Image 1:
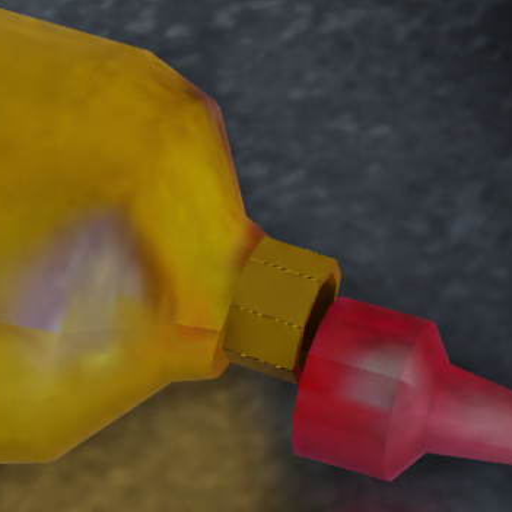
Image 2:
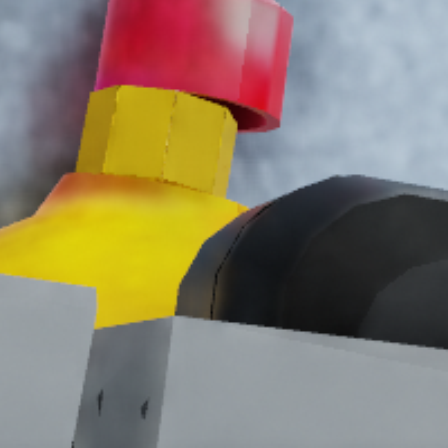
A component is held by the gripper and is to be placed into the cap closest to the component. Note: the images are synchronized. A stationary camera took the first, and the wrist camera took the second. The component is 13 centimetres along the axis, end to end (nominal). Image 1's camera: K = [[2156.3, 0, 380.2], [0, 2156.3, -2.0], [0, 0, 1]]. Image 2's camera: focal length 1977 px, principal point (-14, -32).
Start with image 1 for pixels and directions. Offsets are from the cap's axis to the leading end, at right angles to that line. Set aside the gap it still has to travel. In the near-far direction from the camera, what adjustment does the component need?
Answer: Move it farther from the camera.
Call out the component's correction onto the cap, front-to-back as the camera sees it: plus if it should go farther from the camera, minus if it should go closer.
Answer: +3 mm
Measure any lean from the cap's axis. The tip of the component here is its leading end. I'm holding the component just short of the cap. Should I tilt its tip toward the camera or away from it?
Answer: Toward the camera.
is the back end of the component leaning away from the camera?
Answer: no
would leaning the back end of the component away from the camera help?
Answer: yes
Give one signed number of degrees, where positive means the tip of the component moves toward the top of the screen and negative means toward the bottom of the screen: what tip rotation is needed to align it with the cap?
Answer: 3
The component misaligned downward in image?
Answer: No
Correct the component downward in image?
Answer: Yes
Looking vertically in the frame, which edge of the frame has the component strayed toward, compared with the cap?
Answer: The top edge
